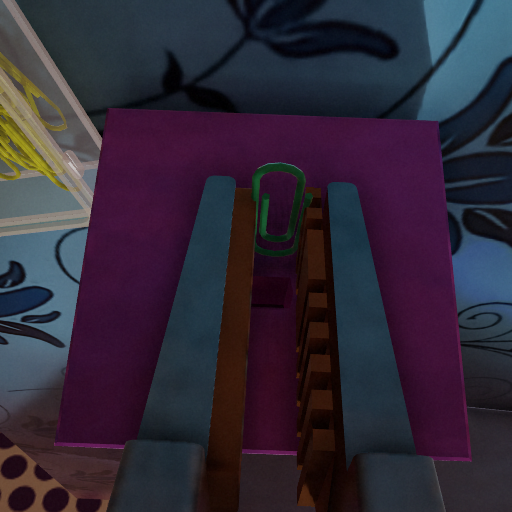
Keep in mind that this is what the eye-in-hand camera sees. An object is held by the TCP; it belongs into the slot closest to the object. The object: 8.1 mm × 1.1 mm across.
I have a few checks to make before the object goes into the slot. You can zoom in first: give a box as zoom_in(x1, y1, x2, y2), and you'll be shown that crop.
zoom_in(200, 160, 410, 370)
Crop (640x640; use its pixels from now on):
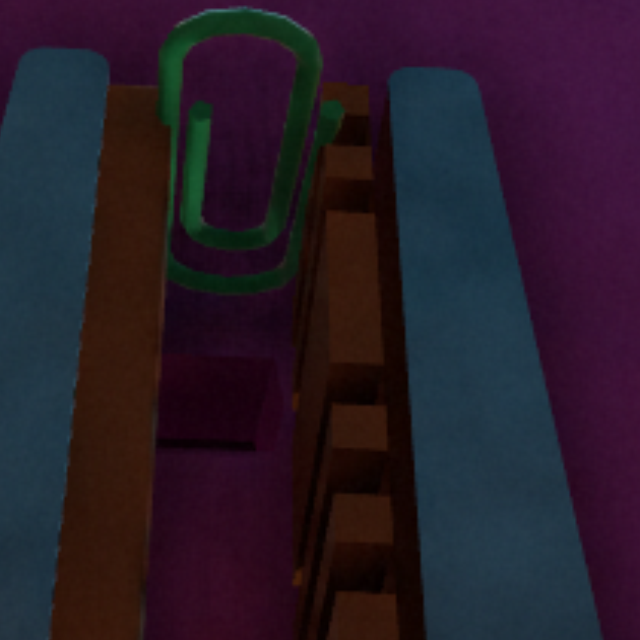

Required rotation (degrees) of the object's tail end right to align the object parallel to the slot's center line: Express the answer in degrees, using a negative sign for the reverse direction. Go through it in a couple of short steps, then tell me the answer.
Leading end at (222, 288)
20 mm back along its center line: (247, 124)
If it were straight, that would be at (243, 129)
The difference has a component of 3.9 px right
At about 22.66 px/mm, that's 3.9 / 22.66 = 0.2 mm
Its tail end leans asin(0.2 / 20) = 1° that way, so its leading end points left
=> -1

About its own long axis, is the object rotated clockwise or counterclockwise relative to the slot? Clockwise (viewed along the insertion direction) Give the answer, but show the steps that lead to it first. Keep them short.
Across its leading end, its midline runs from (169, 284) to (276, 292)
Matched to the slot, that would run from (169, 286) to (276, 290)
So it's rolled about 2° clockwise
=> Clockwise

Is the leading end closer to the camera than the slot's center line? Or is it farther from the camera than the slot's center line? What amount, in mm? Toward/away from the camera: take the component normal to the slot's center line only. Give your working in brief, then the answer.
Leading end at (222, 288), slot at (172, 400)
Gap along the axis ≈ 1.4 mm
Pushed straight in, it lands at (221, 296)
Its miss has a component of 107.8 px farther from the camera
Scale that way ≈ 17.01 px/mm
Offset = 107.8 / 17.01 = 6.3 mm
=> 6.3 mm farther

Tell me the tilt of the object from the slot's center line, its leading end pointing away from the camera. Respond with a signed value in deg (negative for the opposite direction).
-1

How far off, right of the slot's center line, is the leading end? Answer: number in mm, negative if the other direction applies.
2.2

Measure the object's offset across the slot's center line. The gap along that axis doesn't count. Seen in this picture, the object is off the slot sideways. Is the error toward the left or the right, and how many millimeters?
Toward the right, 2.2 mm

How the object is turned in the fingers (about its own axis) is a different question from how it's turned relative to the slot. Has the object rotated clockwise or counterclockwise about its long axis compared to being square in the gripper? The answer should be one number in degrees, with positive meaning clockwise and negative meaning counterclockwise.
1
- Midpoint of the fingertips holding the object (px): (237, 193)
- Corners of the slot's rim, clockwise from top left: (62, 350), (285, 358), (284, 452), (56, 443)
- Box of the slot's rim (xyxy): [56, 350, 285, 452]
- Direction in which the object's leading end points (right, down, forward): [-0.03, 0.36, 0.93]
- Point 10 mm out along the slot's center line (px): (175, 342)
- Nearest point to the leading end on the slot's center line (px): (172, 393)
